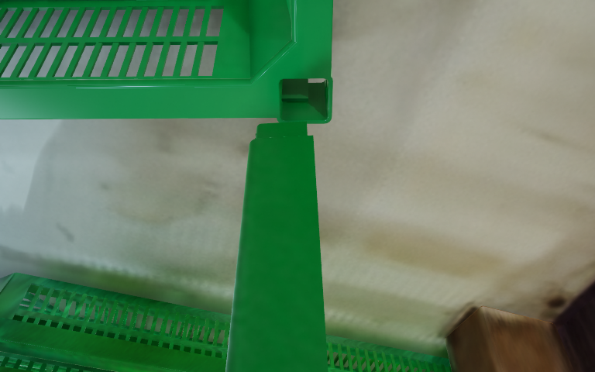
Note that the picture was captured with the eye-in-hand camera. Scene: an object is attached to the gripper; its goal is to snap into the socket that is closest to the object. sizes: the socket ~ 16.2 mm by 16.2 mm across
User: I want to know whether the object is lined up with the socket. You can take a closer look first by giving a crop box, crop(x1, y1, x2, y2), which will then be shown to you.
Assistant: crop(150, 90, 380, 320)
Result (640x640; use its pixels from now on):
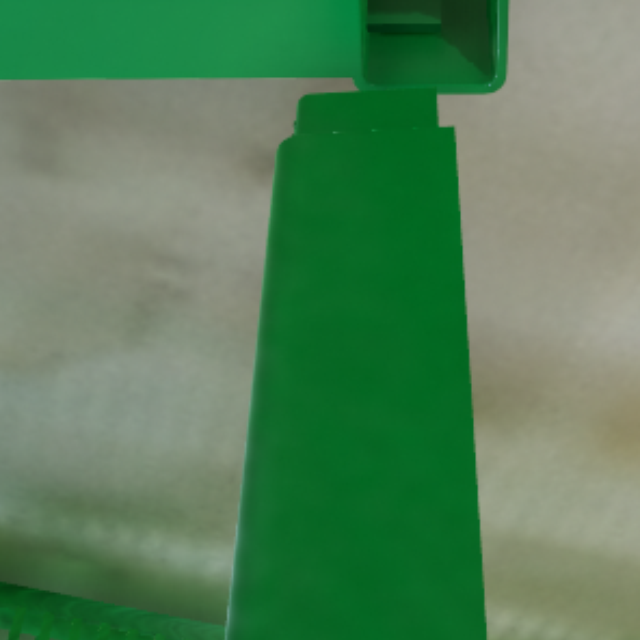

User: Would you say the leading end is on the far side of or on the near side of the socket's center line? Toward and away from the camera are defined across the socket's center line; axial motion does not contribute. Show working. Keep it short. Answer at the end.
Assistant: Leading end at (371, 148), socket at (428, 29)
Gap along the axis ≈ 16.7 mm
Pushed straight in, it lands at (375, 68)
Its miss has a component of 40.5 px to the far side
Scale that way ≈ 7.08 px/mm
Offset = 40.5 / 7.08 = 5.7 mm
Answer: Far side

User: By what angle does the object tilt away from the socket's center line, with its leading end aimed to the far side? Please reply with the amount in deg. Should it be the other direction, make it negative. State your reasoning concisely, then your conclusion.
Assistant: If it were straight, the object would be seen about 36° from end-on
It's seen about 33° from end-on
Its back end leans 36 - 33 = 3° to the near side, so its leading end points to the far side
Answer: 3

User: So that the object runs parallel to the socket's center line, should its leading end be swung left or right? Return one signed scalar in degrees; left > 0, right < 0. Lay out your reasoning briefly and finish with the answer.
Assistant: Leading end at (371, 148)
50 mm back along its center line: (366, 457)
If it were straight, that would be at (355, 475)
The difference has a component of 10.5 px right
At about 11.3 px/mm, that's 10.5 / 11.3 = 0.9 mm
Its back end leans asin(0.9 / 50) = 1° that way, so its leading end points left
Answer: -1

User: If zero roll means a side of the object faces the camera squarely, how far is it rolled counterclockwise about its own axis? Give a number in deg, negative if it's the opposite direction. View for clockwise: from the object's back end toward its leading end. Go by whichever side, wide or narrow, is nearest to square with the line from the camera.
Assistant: 5

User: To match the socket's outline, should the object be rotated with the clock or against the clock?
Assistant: with

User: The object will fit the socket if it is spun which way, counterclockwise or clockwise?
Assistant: clockwise
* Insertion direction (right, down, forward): [0.01, -0.64, 0.77]
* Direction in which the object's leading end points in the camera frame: [-0.01, -0.61, 0.80]
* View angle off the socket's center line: 31 deg
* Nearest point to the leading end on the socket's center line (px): (428, 108)
